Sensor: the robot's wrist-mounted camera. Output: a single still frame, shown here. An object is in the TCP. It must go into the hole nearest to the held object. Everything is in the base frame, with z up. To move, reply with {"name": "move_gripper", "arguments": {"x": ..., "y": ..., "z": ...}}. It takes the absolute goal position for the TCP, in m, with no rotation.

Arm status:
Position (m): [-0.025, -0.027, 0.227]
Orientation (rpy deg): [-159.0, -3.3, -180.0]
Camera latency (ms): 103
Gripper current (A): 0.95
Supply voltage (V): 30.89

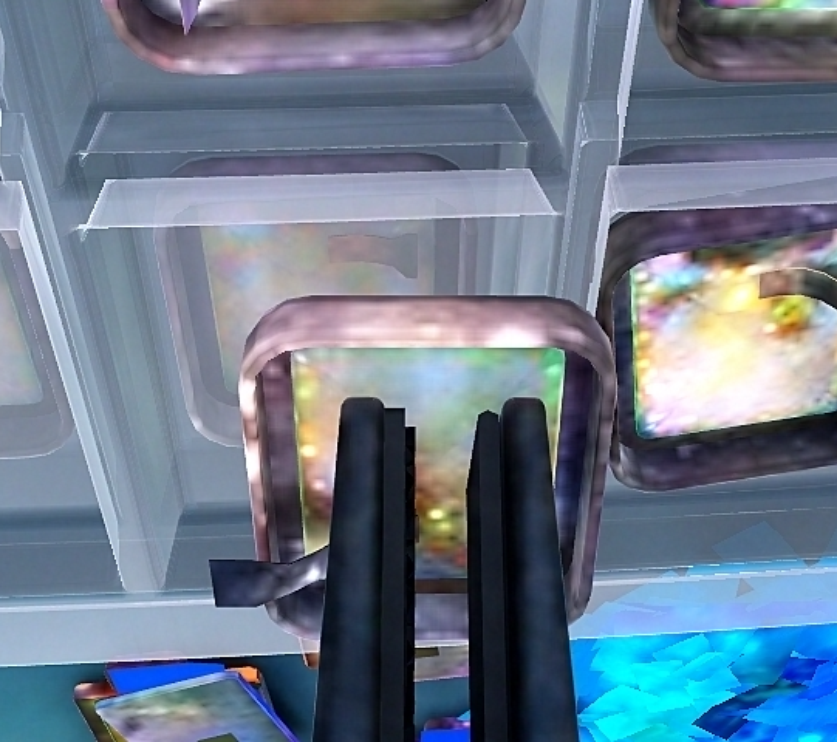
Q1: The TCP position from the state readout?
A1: [-0.025, -0.027, 0.227]
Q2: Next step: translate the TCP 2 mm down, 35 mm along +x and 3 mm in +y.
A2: {"name": "move_gripper", "arguments": {"x": 0.010, "y": -0.024, "z": 0.225}}
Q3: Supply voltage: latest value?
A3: 30.89 V
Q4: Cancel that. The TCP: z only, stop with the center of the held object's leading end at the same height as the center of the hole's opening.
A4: {"name": "move_gripper", "arguments": {"x": -0.025, "y": -0.027, "z": 0.221}}
